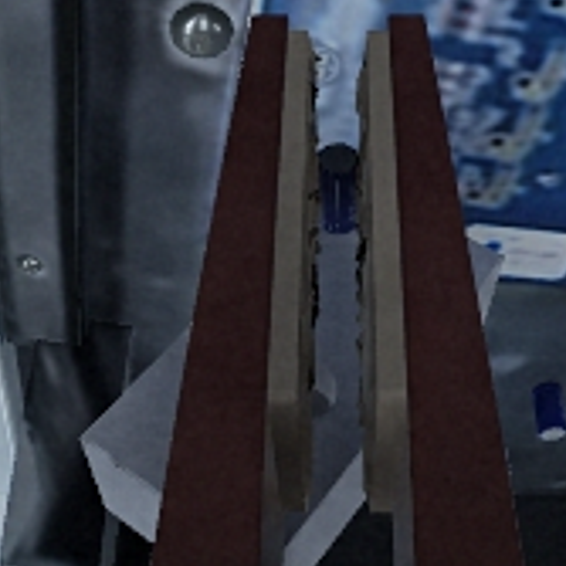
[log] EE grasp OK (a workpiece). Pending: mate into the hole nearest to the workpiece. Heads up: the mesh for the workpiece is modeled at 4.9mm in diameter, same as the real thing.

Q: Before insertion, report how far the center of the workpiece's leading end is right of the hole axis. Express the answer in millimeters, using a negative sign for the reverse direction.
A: +2.9
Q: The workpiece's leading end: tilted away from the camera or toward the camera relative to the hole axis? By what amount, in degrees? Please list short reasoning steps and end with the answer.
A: If it were straight, the workpiece would be seen about 40° from end-on
It's seen about 35° from end-on
Its rear end leans 40 - 35 = 5° toward the camera, so its leading end points away from the camera
Final answer: 5° away
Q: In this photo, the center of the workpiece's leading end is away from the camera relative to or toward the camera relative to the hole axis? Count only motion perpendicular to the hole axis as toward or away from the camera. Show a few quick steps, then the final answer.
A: Leading end at (339, 219), hole at (300, 389)
Gap along the axis ≈ 20.1 mm
Pushed straight in, it lands at (329, 319)
Its miss has a component of 72.1 px away from the camera
Scale that way ≈ 6.75 px/mm
Offset = 72.1 / 6.75 = 10.7 mm
Final answer: away
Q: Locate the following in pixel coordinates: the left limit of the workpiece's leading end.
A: (316, 218)
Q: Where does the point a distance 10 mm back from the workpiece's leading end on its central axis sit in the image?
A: (338, 163)
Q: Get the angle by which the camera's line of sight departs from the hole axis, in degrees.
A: 30
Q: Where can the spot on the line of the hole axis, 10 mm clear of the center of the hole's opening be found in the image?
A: (302, 346)
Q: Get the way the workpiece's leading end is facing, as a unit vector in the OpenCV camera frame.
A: [0.00, 0.70, 0.71]
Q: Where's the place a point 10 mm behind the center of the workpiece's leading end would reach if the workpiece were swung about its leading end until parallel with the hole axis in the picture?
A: (345, 158)
